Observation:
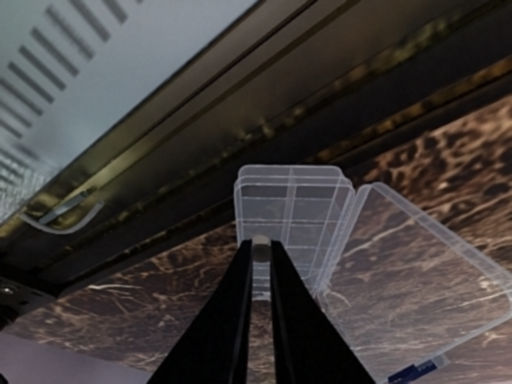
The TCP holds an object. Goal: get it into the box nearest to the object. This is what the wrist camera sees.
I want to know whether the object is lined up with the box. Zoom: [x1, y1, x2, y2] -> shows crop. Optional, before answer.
[200, 190, 320, 310]
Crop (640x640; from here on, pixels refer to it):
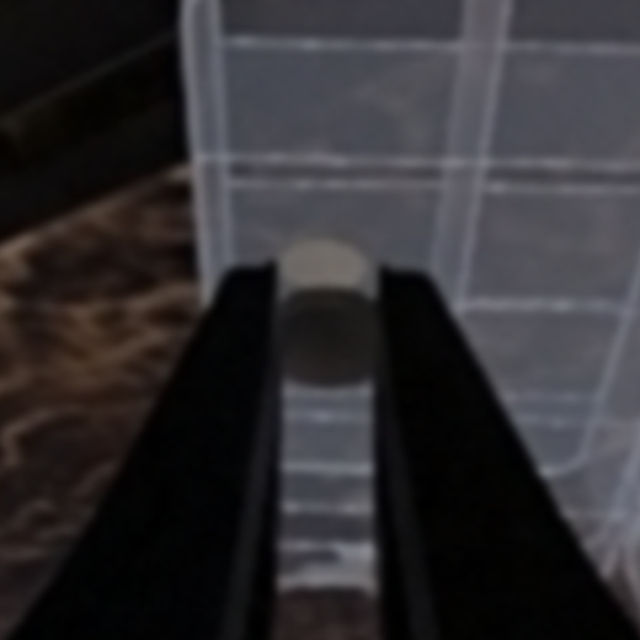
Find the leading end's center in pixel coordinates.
[328, 317]
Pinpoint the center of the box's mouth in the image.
[335, 236]
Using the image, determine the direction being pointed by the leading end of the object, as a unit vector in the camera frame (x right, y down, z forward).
[0.04, -0.55, 0.83]
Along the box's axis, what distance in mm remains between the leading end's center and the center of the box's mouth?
17.3 mm
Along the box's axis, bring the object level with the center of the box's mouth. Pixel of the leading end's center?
[328, 185]
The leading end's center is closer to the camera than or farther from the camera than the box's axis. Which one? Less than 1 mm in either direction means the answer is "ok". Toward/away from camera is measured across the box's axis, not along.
Closer
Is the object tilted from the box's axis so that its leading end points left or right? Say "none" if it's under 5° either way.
none
